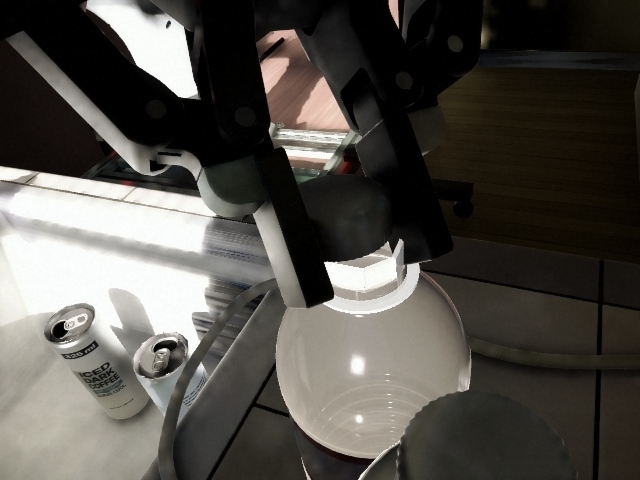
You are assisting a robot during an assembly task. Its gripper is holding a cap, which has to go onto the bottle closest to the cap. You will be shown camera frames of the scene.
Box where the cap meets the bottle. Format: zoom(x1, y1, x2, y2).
zoom(200, 150, 440, 390)
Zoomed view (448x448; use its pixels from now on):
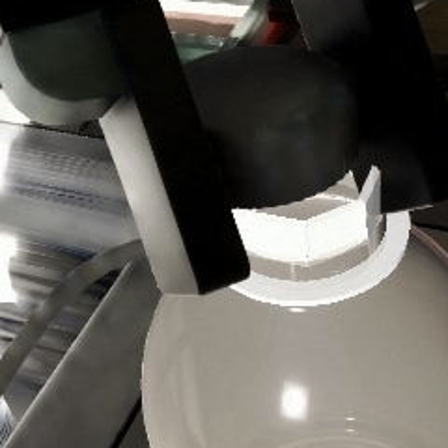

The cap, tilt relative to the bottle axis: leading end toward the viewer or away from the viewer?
toward

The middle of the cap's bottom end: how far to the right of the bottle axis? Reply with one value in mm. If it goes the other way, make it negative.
-6

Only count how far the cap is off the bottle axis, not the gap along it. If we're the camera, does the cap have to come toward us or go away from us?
toward us

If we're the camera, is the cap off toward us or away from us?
away from us

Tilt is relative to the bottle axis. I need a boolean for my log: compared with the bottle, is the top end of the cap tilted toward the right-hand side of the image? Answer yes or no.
yes

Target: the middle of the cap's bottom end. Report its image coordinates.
x=257, y=153

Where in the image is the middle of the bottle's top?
x=299, y=170

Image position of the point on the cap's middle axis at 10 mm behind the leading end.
x=251, y=93

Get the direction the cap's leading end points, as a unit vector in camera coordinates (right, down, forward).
[0.10, 0.85, 0.52]

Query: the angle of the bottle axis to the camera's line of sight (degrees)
51°

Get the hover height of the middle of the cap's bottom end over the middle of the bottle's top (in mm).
2 mm

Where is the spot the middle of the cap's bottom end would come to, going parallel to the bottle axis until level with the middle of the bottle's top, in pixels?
x=259, y=164

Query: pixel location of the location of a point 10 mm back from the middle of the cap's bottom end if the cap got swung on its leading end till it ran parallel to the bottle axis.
x=250, y=98
